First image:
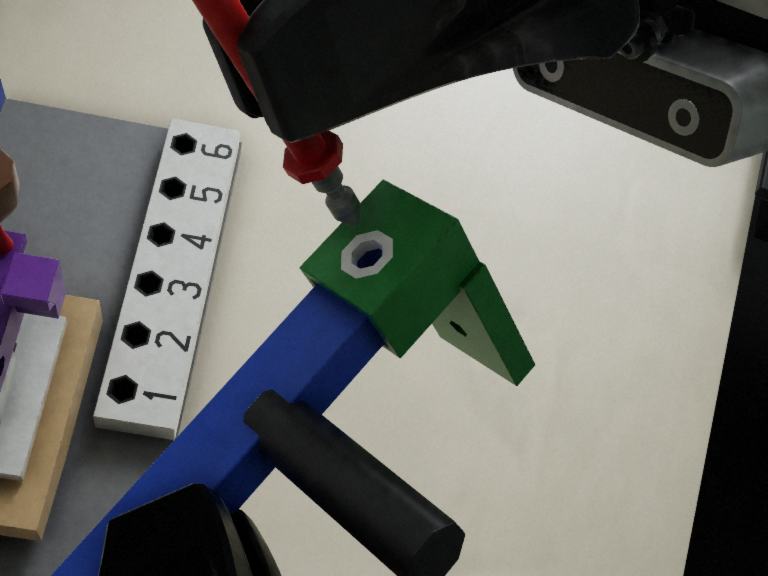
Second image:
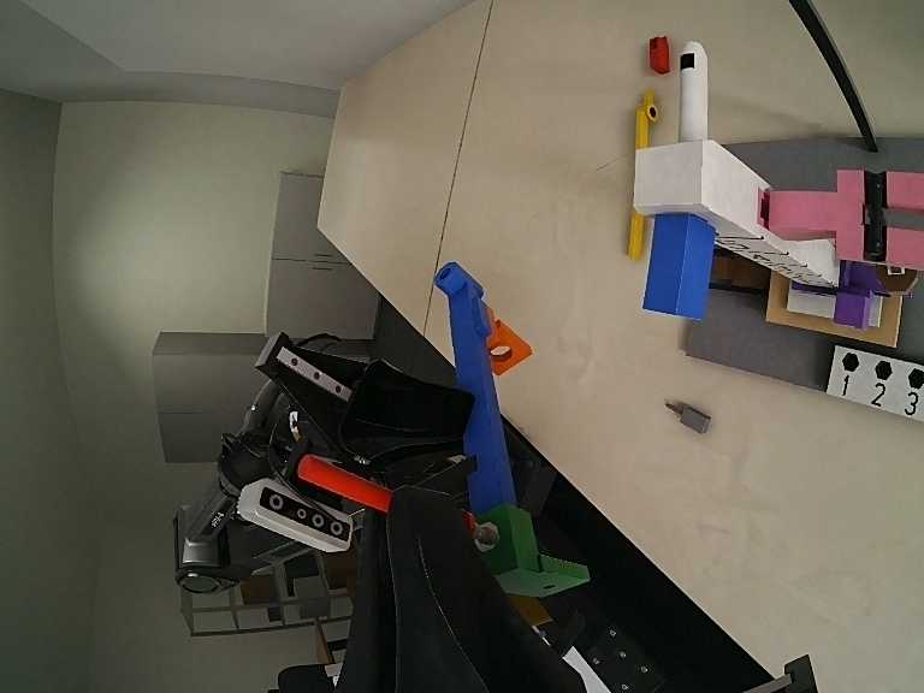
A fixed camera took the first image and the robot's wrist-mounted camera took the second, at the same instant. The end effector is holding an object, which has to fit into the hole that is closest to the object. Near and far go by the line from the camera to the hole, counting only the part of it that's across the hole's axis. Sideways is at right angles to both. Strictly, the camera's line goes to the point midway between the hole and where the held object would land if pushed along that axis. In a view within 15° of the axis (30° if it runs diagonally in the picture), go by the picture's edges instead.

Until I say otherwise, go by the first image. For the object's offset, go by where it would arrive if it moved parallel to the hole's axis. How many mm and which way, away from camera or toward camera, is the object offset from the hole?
7 mm away from the camera.

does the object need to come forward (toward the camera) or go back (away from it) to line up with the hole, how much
forward, 7 mm

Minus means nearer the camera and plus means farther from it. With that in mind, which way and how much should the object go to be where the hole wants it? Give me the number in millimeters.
-7 mm
